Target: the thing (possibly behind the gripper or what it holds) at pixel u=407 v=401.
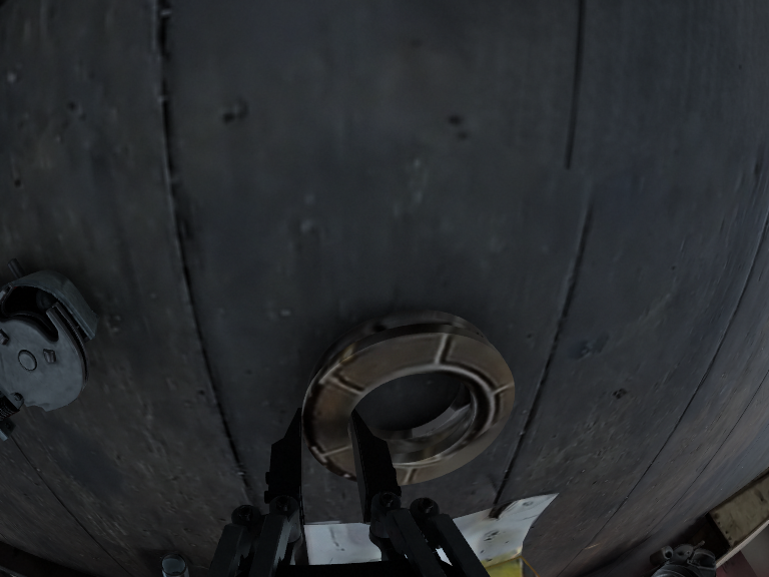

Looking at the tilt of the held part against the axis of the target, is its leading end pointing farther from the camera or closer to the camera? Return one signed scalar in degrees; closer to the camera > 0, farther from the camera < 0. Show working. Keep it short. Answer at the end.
If it were straight, the held part would be seen about 48° from end-on
It's seen about 47° from end-on
Its rear end leans 48 - 47 = 1° closer to the camera, so its leading end points farther from the camera
Answer: -1
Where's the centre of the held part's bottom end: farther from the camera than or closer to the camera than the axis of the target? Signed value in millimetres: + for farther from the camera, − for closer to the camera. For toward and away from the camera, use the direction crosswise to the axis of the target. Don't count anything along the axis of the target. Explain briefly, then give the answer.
Leading end at [410, 413], target at [407, 401]
Gap along the axis ≈ 13.9 mm
Pushed straight on, it lands at [404, 394]
Its miss has a component of 7.7 px closer to the camera
Scale that way ≈ 1.34 px/mm
Offset = 7.7 / 1.34 = 5.7 mm
Answer: -5.7
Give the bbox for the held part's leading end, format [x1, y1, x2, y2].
[302, 323, 509, 476]
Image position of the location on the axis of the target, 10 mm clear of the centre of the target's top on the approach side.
[412, 414]
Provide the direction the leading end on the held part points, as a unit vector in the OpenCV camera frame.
[-0.16, -0.46, 0.88]
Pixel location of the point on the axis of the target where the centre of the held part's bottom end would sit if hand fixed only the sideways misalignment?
[413, 420]
